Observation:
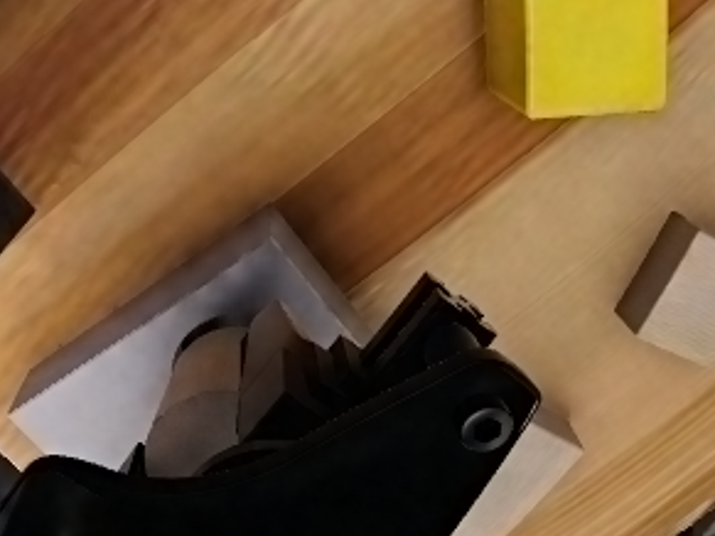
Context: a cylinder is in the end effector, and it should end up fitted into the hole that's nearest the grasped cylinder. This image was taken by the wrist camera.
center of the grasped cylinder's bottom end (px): [240, 391]
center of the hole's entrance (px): [242, 375]
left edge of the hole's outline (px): [171, 371]
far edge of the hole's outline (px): [239, 432]
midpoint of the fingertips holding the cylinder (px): [240, 423]
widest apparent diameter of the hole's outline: 141 px
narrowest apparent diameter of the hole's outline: 119 px
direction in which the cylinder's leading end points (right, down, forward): [0.07, -0.14, 0.99]
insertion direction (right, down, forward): [0.02, -0.26, 0.97]
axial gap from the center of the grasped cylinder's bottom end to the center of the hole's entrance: 5.7 mm
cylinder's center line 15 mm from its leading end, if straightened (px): [238, 432]
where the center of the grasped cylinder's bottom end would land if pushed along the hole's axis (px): [241, 377]

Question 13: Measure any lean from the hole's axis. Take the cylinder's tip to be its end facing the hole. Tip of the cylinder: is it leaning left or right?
Right.

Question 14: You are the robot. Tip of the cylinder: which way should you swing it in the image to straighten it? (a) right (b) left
b

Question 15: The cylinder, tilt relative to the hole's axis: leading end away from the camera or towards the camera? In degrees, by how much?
7° away

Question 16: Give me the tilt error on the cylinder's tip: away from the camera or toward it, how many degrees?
Away from the camera, 7°
